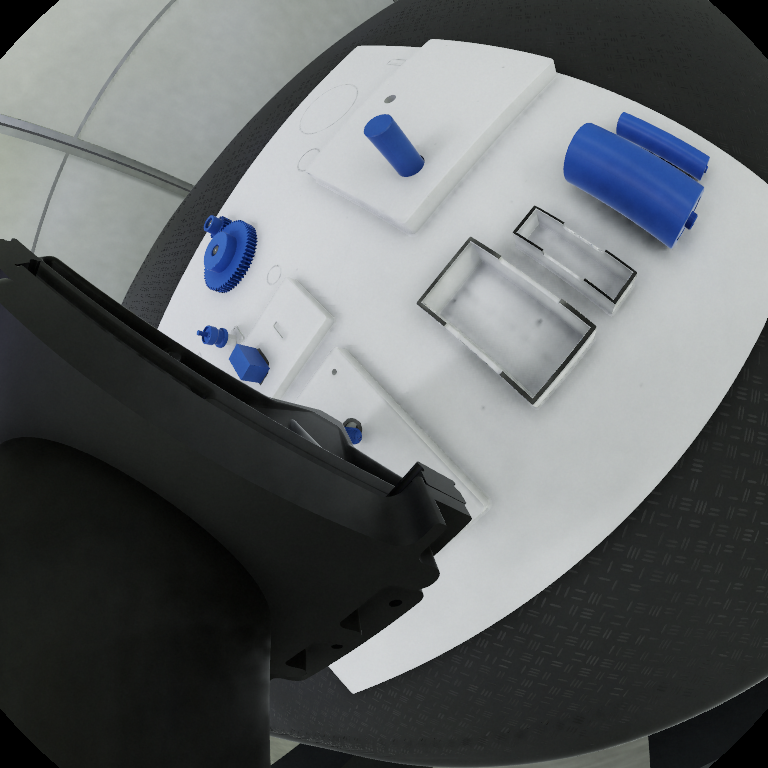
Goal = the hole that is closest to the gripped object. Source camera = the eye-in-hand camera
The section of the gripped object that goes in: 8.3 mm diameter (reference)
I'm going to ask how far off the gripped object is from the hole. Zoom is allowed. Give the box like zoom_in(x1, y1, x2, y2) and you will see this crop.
zoom_in(310, 400, 410, 500)
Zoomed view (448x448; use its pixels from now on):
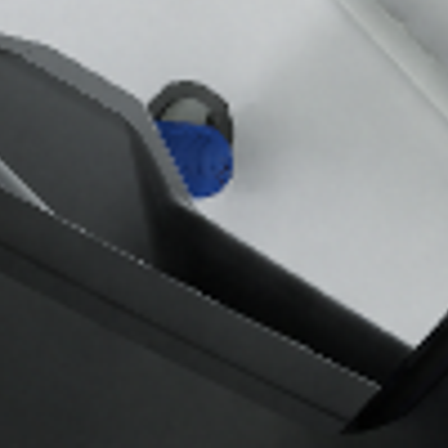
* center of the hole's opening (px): (185, 137)
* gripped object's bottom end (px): (200, 161)
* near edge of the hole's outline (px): (218, 136)
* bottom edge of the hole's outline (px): (186, 177)
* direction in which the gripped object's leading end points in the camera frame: [0.47, 0.15, 0.87]
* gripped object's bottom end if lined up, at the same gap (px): (168, 138)
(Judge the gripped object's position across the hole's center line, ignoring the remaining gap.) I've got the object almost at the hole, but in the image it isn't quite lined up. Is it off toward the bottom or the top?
bottom
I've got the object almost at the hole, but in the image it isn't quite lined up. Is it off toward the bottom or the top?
bottom
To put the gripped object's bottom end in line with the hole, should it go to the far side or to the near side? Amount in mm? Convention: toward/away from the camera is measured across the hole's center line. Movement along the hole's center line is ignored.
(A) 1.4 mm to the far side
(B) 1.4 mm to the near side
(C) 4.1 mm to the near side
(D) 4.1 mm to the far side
D
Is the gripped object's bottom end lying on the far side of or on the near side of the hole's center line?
near side
